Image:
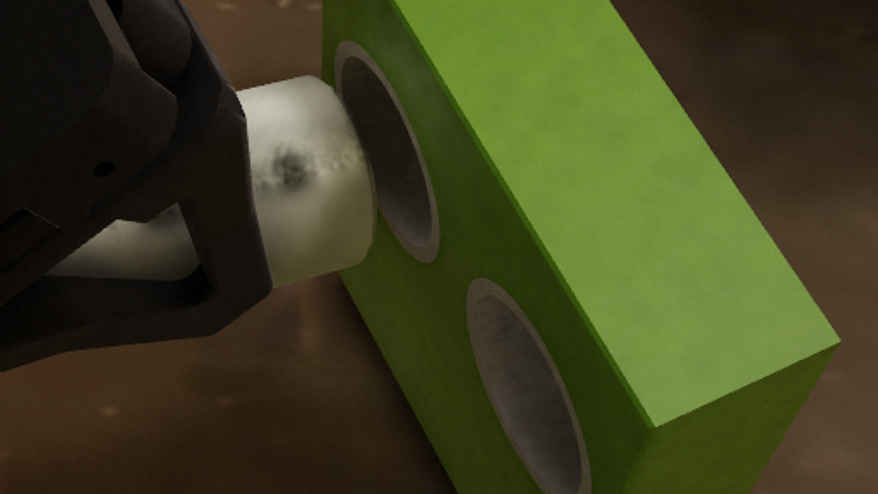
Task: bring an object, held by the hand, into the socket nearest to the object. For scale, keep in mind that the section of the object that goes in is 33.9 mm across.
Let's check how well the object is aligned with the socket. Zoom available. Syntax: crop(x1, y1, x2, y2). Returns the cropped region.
crop(90, 0, 560, 470)
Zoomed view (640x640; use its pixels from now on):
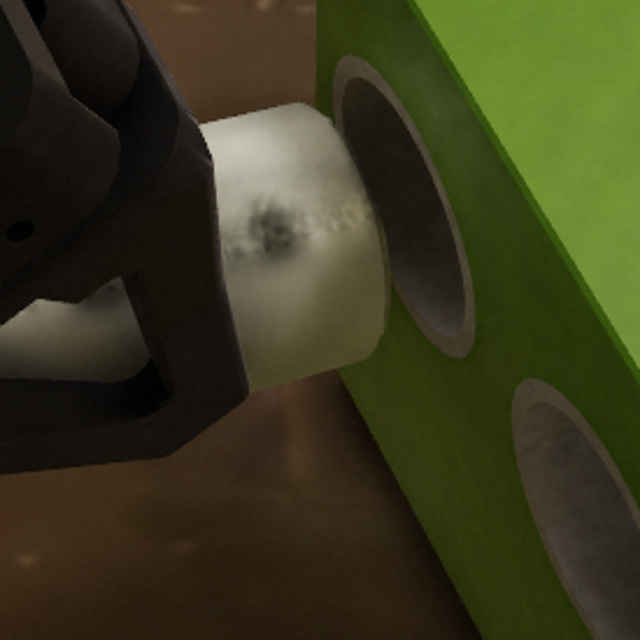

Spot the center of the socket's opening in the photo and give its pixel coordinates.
(401, 208)

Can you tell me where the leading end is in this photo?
(335, 230)

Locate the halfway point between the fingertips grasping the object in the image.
(150, 311)

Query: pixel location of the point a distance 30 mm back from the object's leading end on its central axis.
(116, 287)

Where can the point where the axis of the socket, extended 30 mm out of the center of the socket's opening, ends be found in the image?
(182, 294)

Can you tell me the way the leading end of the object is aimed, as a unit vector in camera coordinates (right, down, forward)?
[0.87, -0.25, 0.42]

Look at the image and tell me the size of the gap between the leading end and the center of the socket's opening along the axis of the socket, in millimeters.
7.2 mm

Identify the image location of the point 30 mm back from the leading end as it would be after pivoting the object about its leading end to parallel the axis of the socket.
(118, 315)

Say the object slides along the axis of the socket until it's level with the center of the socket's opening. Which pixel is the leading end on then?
(386, 210)

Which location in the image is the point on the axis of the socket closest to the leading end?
(350, 228)

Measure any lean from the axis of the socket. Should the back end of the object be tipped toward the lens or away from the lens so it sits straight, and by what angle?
Away from the lens, 8°

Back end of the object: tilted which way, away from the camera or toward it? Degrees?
Toward the camera, 8°

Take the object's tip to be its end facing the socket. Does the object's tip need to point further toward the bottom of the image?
No

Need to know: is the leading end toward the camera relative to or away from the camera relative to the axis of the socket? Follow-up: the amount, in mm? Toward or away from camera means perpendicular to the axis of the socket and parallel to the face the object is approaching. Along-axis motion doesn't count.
Away, 7.2 mm
